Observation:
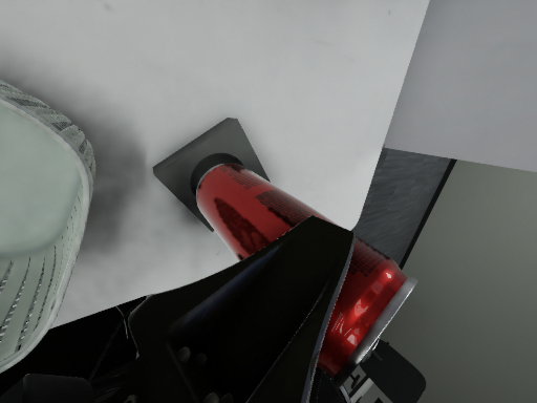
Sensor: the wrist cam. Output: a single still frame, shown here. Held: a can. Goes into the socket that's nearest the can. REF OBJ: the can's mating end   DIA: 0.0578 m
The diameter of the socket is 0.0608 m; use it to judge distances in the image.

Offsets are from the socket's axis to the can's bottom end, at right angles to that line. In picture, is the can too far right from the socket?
No
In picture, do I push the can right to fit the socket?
Yes
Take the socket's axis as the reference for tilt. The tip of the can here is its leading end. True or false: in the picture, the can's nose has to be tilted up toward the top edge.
False
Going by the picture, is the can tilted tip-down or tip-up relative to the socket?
tip-up
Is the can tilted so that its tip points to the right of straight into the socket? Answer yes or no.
no
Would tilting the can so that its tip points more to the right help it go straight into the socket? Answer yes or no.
yes
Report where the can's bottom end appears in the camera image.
[224, 189]
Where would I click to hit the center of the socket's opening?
[221, 182]
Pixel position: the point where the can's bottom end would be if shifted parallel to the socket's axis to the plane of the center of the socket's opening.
[217, 183]
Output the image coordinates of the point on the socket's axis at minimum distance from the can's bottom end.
[228, 189]
